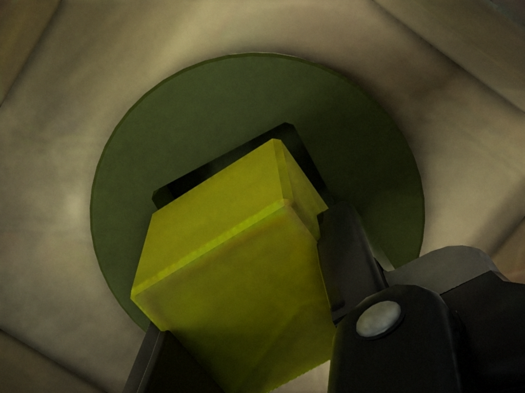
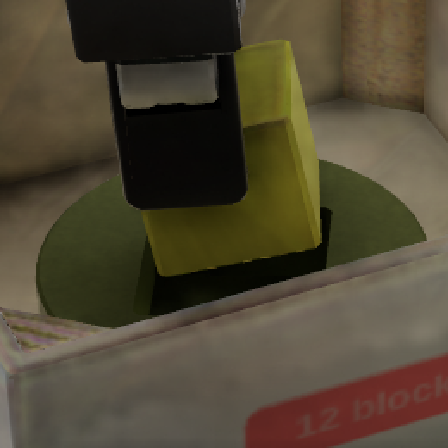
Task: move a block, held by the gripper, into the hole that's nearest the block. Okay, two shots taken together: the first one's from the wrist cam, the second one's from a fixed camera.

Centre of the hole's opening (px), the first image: [257, 225]
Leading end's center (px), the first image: [254, 231]
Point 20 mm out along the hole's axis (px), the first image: [255, 256]
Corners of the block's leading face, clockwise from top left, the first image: [148, 214], [277, 133], [356, 247], [234, 316]
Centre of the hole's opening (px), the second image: [234, 259]
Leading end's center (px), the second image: [241, 219]
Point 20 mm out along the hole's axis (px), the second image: [231, 172]
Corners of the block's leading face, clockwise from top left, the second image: [162, 191], [319, 161], [322, 250], [159, 280]
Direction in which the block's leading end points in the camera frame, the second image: [0.17, 0.85, 0.50]
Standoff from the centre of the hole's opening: 9.6 mm
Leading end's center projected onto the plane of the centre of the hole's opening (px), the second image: [242, 261]
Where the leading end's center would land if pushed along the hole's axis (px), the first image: [255, 218]

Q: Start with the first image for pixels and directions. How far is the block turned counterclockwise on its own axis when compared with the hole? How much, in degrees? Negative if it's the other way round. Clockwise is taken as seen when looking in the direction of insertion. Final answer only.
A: 5

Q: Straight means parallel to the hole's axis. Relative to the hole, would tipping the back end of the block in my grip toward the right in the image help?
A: No

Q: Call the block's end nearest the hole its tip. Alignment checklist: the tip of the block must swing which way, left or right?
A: right

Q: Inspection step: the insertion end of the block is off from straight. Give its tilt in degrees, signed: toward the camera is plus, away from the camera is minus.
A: 11°

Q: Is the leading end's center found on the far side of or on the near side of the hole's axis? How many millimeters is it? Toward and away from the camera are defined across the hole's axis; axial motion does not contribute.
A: Near side, 1.6 mm

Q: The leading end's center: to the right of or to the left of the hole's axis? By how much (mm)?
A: Left, 0.4 mm
